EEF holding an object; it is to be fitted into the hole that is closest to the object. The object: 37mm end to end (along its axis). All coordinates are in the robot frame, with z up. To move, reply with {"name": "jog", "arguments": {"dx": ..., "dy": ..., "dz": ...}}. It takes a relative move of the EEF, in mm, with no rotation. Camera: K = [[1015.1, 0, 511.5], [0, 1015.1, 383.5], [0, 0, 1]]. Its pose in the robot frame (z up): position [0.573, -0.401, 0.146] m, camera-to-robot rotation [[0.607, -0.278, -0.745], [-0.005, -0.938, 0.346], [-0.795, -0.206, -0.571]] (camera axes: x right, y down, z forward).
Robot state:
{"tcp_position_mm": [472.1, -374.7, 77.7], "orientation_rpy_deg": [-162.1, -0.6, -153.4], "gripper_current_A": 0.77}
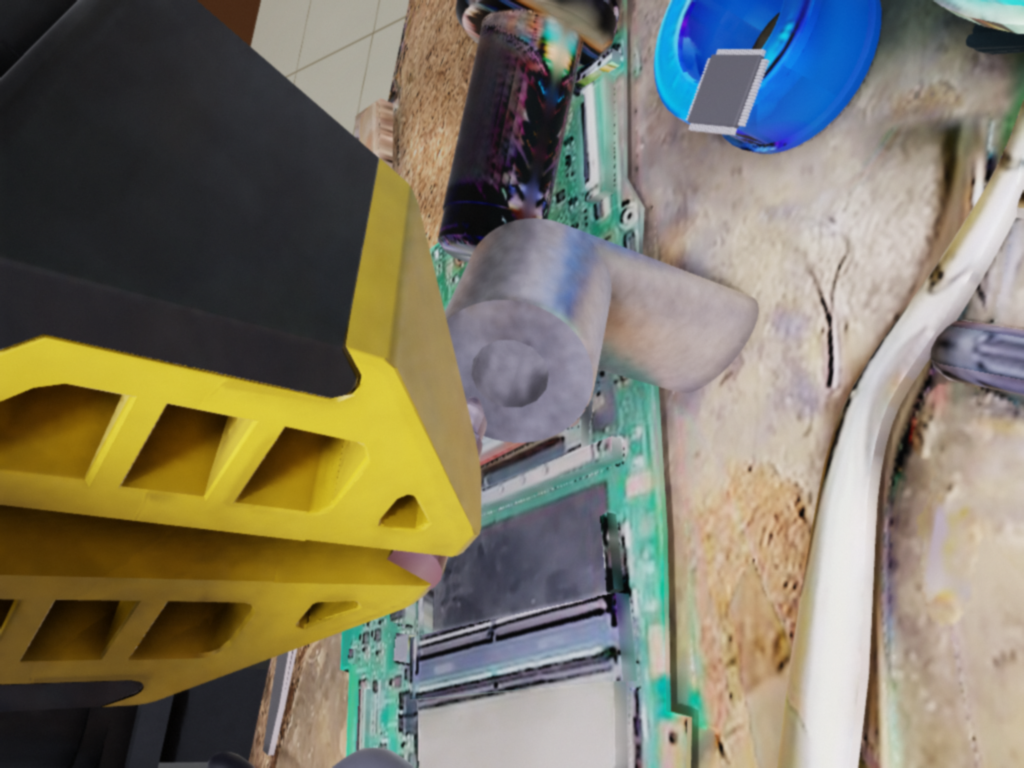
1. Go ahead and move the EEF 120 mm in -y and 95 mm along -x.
{"name": "jog", "arguments": {"dx": -95.0, "dy": -120.0, "dz": 0.0}}

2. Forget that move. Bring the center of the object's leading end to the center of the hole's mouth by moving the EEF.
{"name": "jog", "arguments": {"dx": 0.9, "dy": 5.4, "dz": -5.9}}

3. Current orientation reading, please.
[-162.1, -0.6, -153.4]
